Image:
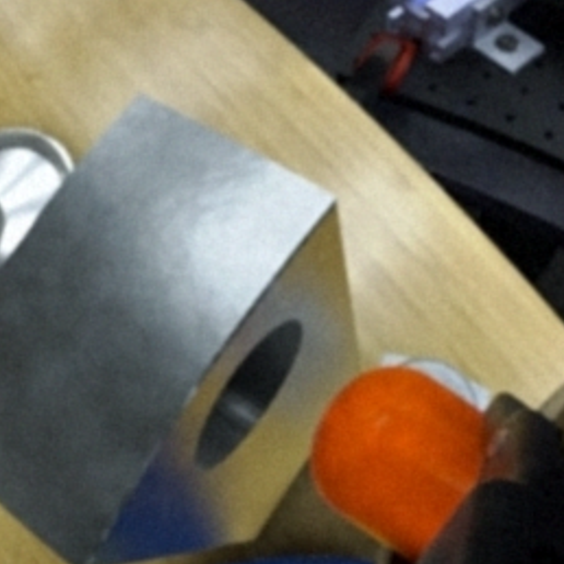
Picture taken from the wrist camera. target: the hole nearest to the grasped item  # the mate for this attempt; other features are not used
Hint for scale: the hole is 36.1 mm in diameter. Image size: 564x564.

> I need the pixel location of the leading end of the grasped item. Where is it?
(328, 407)
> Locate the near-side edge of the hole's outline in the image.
(225, 382)
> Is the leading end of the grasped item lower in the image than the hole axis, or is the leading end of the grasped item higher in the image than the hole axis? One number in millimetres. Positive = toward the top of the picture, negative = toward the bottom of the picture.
6.8
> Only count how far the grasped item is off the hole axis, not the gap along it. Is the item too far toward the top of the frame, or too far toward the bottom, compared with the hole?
Too far toward the top
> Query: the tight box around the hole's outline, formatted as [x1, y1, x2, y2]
[195, 320, 302, 470]
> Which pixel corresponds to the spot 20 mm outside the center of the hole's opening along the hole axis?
(330, 450)
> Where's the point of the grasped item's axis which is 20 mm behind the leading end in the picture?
(413, 464)
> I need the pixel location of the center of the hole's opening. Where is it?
(250, 396)
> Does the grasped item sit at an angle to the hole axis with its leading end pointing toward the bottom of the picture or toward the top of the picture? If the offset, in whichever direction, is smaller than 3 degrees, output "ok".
ok
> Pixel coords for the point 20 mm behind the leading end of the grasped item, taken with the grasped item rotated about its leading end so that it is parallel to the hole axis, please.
(413, 463)
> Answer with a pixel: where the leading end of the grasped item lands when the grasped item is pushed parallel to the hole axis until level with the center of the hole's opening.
(267, 366)
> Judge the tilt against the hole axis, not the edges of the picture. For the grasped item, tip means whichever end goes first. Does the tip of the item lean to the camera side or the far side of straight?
It leans to the camera side, by 2°.
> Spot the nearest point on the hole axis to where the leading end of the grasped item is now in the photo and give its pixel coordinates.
(311, 437)
